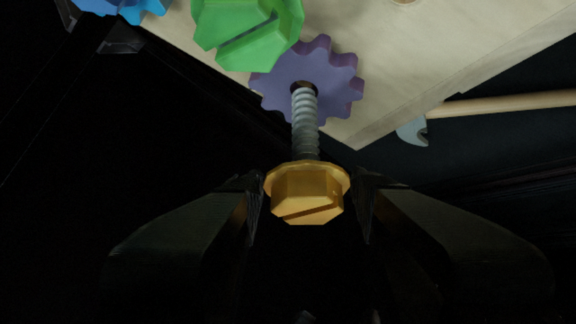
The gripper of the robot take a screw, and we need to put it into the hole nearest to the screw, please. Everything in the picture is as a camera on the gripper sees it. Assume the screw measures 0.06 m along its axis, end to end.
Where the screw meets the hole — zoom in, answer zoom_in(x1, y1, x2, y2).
zoom_in(230, 50, 360, 180)
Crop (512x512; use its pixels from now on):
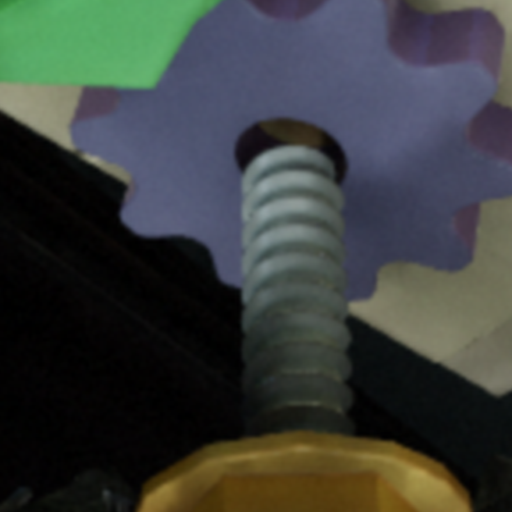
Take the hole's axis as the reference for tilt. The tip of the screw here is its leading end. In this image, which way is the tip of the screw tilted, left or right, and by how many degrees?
Left, 10 degrees
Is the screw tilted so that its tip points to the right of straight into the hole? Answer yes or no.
no
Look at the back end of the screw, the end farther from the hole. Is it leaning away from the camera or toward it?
Toward it
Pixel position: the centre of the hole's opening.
(290, 160)
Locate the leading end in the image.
(289, 174)
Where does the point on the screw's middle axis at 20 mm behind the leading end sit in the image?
(292, 308)
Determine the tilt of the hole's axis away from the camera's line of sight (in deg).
48°
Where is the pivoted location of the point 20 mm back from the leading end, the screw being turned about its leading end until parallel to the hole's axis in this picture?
(258, 309)
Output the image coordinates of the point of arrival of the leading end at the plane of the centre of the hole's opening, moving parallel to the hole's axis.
(291, 163)
